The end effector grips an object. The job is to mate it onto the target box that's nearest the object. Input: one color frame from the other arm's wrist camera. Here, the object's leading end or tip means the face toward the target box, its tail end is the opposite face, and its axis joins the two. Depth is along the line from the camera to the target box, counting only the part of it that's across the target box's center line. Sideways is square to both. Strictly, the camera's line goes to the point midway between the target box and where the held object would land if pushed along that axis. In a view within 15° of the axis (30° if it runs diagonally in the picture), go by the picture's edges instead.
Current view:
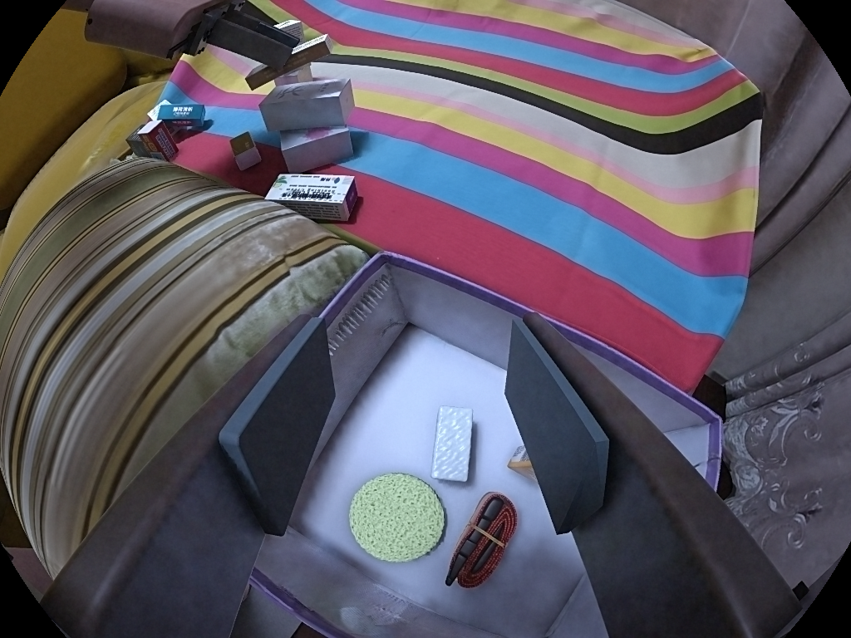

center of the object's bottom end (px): [292, 67]
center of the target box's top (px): [303, 90]
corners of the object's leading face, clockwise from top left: [259, 80], [333, 46], [331, 54], [251, 91]
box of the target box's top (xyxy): [257, 77, 350, 105]
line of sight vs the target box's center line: 67.8°
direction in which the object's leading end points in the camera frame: [0.23, 0.43, 0.87]
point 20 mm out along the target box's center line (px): [299, 72]
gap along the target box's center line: 29 mm
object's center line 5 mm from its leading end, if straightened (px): [291, 62]
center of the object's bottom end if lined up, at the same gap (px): [297, 64]
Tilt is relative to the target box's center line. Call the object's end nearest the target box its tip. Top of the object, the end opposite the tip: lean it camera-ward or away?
Camera-ward
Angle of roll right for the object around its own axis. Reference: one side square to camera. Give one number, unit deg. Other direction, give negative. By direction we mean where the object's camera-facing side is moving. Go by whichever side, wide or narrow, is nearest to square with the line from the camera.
-15.8
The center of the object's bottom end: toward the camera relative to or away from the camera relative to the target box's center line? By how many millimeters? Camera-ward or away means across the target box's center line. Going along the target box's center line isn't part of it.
Hard to tell from this view: somewhere between 5 mm toward and 7 mm away. A closer look or another angle would help.
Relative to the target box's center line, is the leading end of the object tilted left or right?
right
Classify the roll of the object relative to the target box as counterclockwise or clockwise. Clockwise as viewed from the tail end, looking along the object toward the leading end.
counterclockwise
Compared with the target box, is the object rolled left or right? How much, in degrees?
right, 14.4°
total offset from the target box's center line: 6 mm
